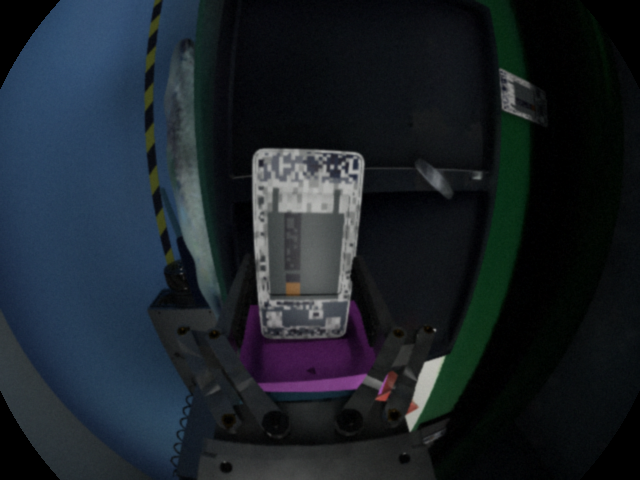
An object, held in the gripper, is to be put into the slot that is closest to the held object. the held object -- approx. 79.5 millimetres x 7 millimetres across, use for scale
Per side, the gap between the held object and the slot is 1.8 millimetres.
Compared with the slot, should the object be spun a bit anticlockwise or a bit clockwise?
anticlockwise

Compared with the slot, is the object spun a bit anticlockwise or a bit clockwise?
clockwise

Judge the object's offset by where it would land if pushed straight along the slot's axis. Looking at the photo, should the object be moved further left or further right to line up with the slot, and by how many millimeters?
Further right, 2.2 mm

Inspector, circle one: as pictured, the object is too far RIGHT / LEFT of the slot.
Left
